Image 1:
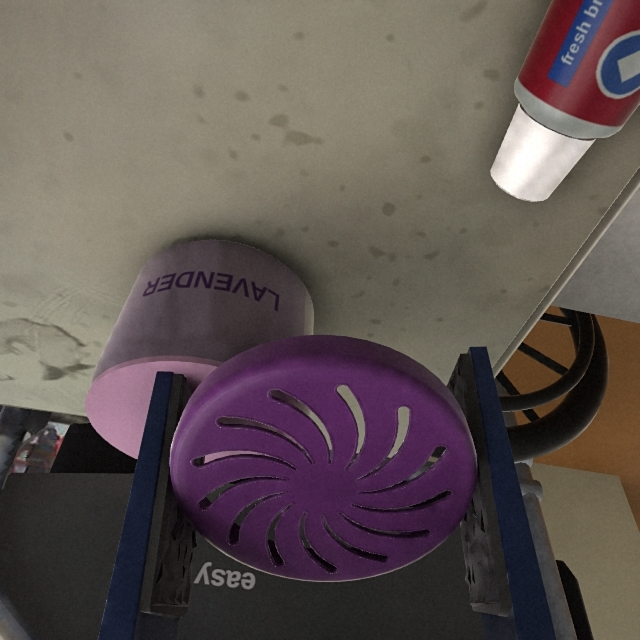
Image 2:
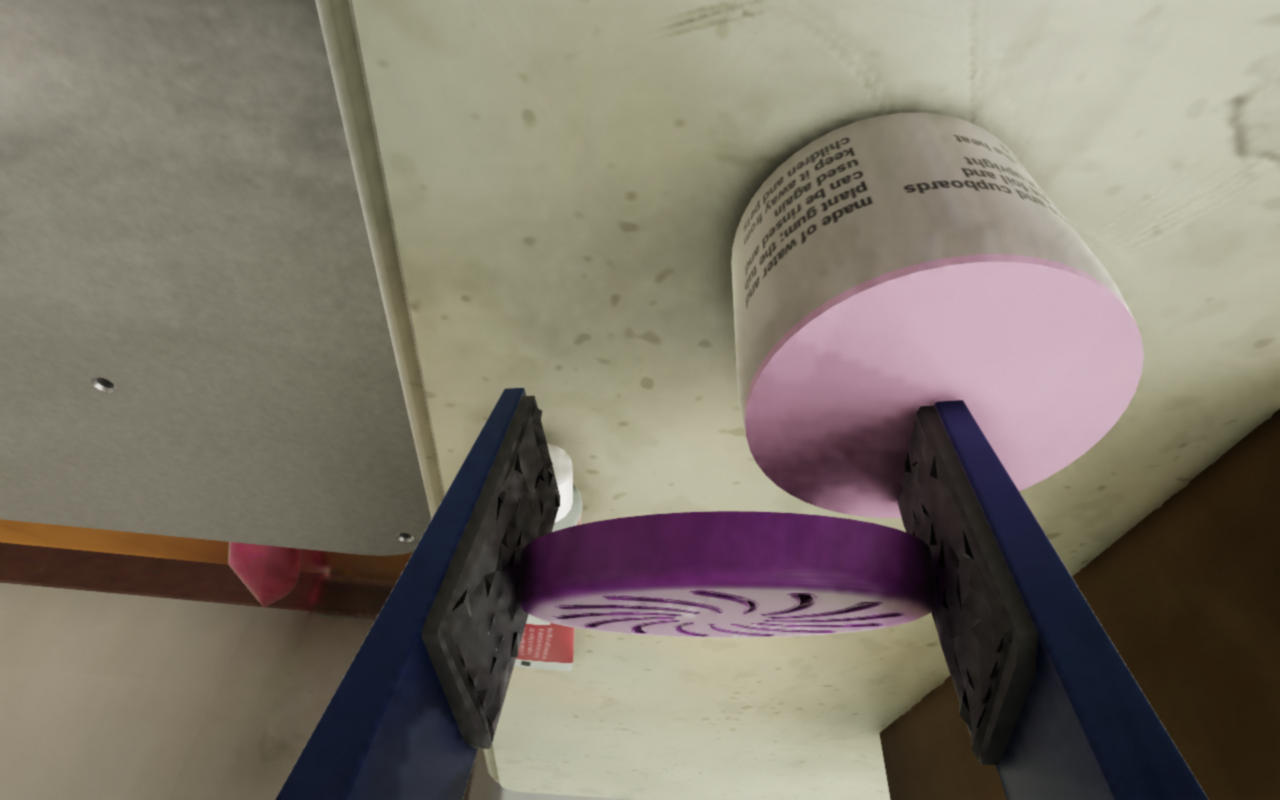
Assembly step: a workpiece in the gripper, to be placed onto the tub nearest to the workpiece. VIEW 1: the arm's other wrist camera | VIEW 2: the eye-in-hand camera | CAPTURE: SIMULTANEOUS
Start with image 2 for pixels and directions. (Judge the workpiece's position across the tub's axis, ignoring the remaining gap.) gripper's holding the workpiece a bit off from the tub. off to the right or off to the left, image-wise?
to the left
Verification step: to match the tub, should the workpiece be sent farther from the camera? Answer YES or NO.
NO
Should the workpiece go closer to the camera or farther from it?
Closer
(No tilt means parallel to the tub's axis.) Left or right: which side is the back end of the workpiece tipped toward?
Left
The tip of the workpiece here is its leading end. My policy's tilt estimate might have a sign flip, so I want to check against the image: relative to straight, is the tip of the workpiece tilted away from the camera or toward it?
The tip is tilted toward the camera.
